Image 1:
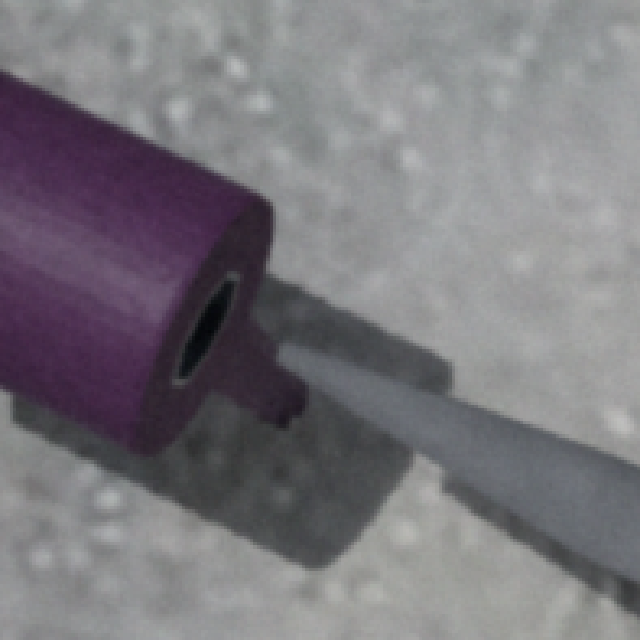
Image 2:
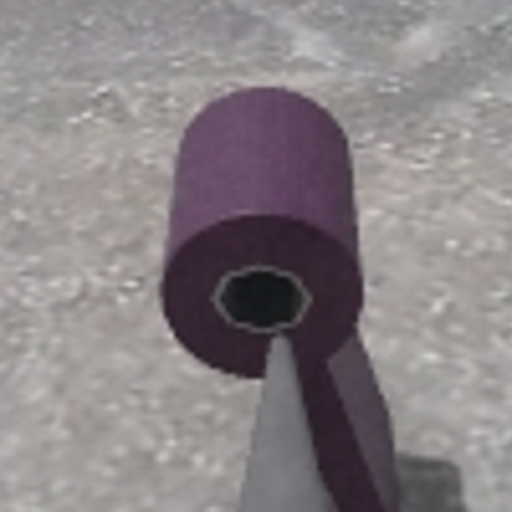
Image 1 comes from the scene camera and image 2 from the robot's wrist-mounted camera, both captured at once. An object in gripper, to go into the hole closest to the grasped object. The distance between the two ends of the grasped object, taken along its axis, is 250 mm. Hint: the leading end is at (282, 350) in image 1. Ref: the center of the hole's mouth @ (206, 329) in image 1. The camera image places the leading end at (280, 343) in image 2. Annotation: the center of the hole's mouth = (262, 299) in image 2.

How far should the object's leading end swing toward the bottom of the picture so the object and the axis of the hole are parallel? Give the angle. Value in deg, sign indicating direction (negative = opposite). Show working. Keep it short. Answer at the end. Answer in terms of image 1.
Leading end at (282, 350)
20 mm back along its center line: (527, 470)
If it were straight, that would be at (527, 469)
The difference has a component of 1.0 px toward the bottom of the picture
At about 14.02 px/mm, that's 1.0 / 14.02 = 0.1 mm
Its tail end leans asin(0.1 / 20) = 0° that way
Answer: 0
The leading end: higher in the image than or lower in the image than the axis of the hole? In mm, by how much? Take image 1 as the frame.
higher, 1.0 mm
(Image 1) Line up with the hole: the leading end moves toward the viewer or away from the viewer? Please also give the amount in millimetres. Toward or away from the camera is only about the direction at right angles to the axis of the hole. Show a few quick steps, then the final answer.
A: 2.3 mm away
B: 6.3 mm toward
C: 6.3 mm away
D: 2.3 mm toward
Image 1: leading end at (282, 350), hole at (206, 329)
Image 2: leading end at (280, 343), hole at (262, 299)
Let g be the gap along the axis, d the offset away from image 1's camera, and s the offset downward in image 1
s ≈ -1.0 mm
In image 1 it looks 5.6 mm out along the axis: 0.97 g + 0.24 d = 5.6
In image 2 it looks 4.3 mm out along the axis: 0.57 g + 0.74 d + 0.35 s = 4.3
Solving: g = 5.2 mm, d = 2.3 mm
Answer: D
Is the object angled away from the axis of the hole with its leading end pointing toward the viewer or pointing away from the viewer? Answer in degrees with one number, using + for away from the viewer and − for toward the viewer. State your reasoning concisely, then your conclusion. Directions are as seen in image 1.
Leading end at (282, 350)
20 mm back along its center line: (527, 470)
If it were straight, that would be at (527, 469)
The difference has a component of 0.3 px away from the viewer
At about 2.26 px/mm, that's 0.3 / 2.26 = 0.1 mm
Its tail end leans asin(0.1 / 20) = 0° that way
Answer: 0
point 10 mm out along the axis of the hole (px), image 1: (328, 388)
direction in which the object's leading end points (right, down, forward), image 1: [-0.88, -0.44, 0.18]
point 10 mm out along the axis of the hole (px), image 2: (261, 358)
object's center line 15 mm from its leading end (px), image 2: (280, 442)
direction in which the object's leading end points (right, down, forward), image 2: [0.00, -0.52, 0.86]
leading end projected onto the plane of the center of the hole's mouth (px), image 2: (280, 313)
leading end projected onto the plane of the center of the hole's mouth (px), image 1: (219, 320)
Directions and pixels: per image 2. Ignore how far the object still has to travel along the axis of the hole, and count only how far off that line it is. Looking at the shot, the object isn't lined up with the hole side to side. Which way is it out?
Right
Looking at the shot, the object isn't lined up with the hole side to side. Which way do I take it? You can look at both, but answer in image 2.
Left
